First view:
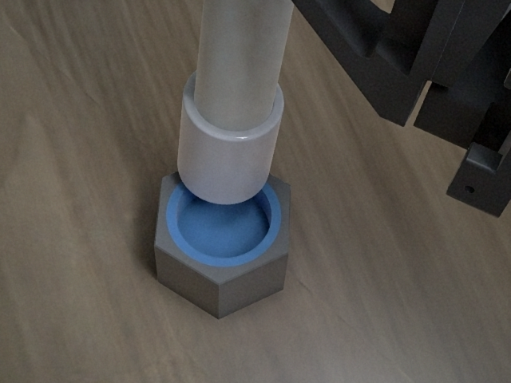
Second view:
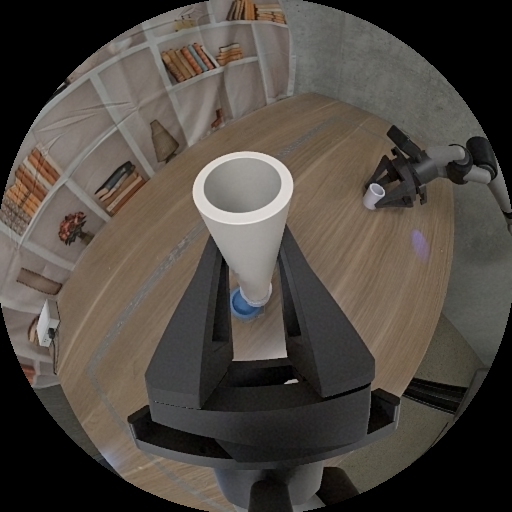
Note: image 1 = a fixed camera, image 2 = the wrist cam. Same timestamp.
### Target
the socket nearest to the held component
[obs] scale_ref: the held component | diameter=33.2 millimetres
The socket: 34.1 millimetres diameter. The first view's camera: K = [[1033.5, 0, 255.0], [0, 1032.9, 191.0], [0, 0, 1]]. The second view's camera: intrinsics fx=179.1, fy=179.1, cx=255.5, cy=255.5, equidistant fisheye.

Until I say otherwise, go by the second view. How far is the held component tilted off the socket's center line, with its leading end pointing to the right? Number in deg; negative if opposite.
-4
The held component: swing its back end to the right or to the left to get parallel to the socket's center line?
left
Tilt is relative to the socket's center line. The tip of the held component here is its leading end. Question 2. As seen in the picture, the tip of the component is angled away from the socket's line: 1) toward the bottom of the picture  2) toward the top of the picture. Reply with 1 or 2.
2
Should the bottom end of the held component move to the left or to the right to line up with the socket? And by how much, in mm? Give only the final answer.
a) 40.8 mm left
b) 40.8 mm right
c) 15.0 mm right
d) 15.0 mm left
d
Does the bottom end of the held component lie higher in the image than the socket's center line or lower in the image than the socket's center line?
higher
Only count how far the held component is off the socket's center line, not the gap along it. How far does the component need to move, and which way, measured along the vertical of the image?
9.1 mm toward the bottom
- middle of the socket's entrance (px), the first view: (223, 214)
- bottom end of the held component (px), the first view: (223, 166)
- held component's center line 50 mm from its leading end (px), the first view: (236, 83)
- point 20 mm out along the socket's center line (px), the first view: (224, 187)
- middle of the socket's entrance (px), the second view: (245, 301)
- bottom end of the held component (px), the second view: (256, 293)
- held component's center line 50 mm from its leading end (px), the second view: (255, 286)
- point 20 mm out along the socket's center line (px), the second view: (242, 299)
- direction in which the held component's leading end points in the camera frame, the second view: [0.02, 0.35, 0.94]
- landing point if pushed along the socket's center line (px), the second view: (256, 294)
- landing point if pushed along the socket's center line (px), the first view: (223, 171)
